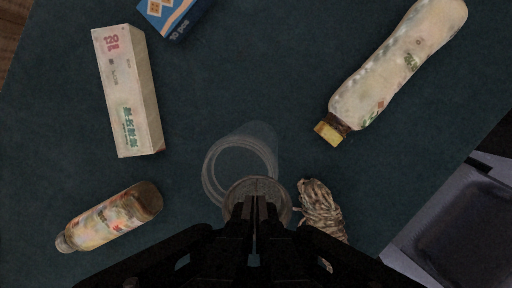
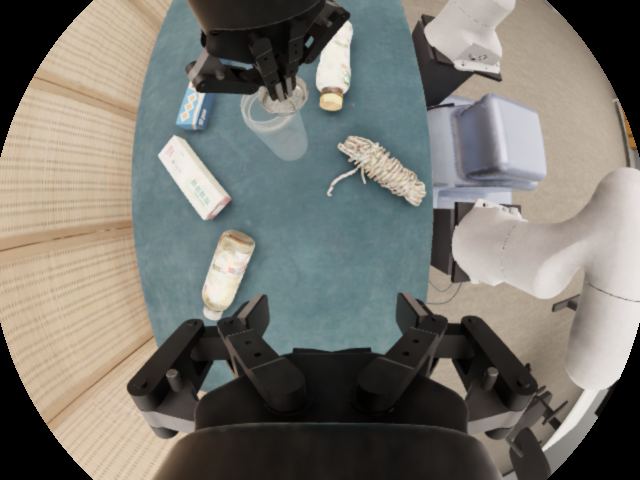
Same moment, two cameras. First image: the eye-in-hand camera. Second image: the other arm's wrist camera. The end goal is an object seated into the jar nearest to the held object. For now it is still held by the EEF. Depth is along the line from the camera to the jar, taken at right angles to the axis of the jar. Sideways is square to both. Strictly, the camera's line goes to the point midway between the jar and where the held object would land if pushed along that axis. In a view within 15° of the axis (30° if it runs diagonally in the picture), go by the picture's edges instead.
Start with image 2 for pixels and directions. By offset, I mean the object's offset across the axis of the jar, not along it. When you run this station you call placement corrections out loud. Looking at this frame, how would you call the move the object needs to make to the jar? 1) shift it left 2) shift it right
1
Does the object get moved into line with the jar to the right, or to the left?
left
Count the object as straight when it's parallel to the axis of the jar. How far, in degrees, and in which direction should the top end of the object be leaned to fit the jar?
5° to the left
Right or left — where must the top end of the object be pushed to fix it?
It must be pushed to the left.
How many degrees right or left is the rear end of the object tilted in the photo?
5° right.
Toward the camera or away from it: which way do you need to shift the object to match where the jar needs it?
Away
